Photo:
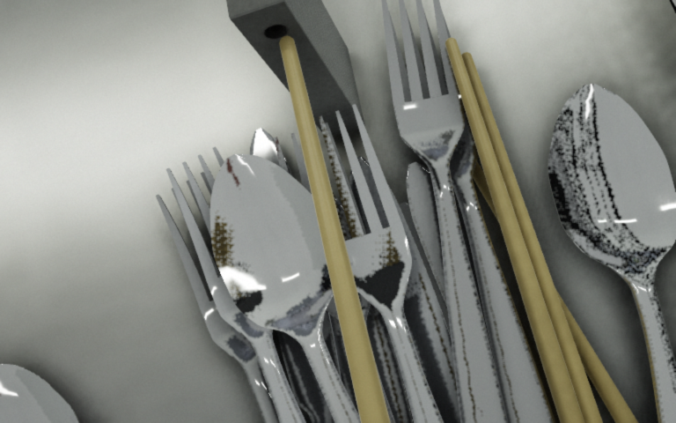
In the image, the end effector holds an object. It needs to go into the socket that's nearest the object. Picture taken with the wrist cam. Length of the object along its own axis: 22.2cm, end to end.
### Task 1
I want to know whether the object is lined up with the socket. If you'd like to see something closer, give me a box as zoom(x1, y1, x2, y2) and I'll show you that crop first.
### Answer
zoom(200, 0, 340, 140)
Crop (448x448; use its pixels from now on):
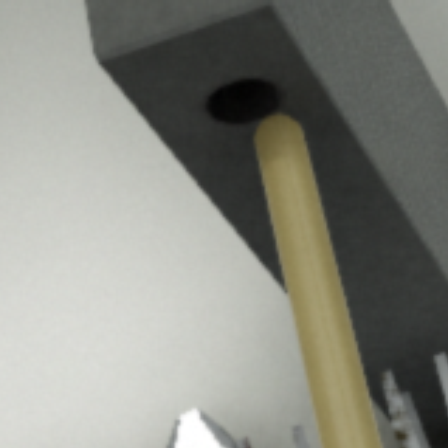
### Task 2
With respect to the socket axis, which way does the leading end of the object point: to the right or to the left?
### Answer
left
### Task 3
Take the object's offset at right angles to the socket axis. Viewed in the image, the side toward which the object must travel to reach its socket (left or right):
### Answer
Left
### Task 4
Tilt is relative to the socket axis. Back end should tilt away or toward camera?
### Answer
away
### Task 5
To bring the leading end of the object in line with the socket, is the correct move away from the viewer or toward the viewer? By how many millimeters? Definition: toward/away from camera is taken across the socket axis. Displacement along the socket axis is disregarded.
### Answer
toward, 1.6 mm
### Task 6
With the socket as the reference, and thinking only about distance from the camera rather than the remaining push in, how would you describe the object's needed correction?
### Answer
Closer to the camera
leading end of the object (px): [275, 123]
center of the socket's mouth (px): [243, 101]
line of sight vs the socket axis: 58 degrees
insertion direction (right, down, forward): [-0.19, -0.93, 0.30]
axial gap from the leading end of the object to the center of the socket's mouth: 1.5 mm
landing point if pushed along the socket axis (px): [272, 107]
